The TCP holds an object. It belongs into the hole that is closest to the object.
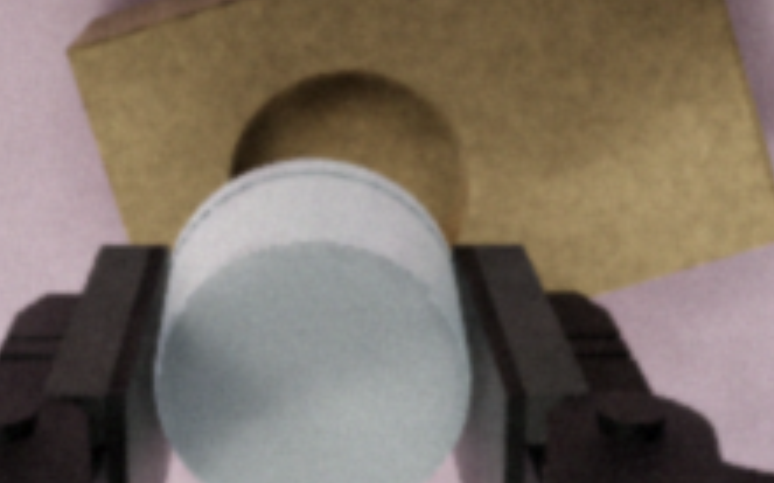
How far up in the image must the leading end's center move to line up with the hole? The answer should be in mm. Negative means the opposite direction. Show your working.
Leading end at [311, 294], hole at [348, 190]
Gap along the axis ≈ 35.3 mm
Pushed straight in, it lands at [310, 202]
Its miss has a component of 12.8 px down in the image
Scale that way ≈ 7.81 px/mm
Offset = 12.8 / 7.81 = 1.6 mm
Final answer: +1.6

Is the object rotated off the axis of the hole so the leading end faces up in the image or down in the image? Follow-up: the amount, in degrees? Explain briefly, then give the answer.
Leading end at [311, 294]
10 mm back along its center line: [312, 341]
If it were straight, that would be at [312, 327]
The difference has a component of 13.8 px down in the image
At about 10.08 px/mm, that's 13.8 / 10.08 = 1.4 mm
Its tail end leans asin(1.4 / 10) = 8° that way, so its leading end points up in the image
Final answer: 8 deg up

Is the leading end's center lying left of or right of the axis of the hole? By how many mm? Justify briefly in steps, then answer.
Leading end at [311, 294], hole at [348, 190]
Gap along the axis ≈ 35.3 mm
Pushed straight in, it lands at [310, 202]
Its miss has a component of 38.3 px left
Scale that way ≈ 8.0 px/mm
Offset = 38.3 / 8.0 = 4.8 mm
Final answer: 4.8 mm left

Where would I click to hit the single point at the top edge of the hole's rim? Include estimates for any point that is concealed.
[348, 70]

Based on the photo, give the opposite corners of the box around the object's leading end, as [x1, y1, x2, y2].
[166, 158, 456, 424]

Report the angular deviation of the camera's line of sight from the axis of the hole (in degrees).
15
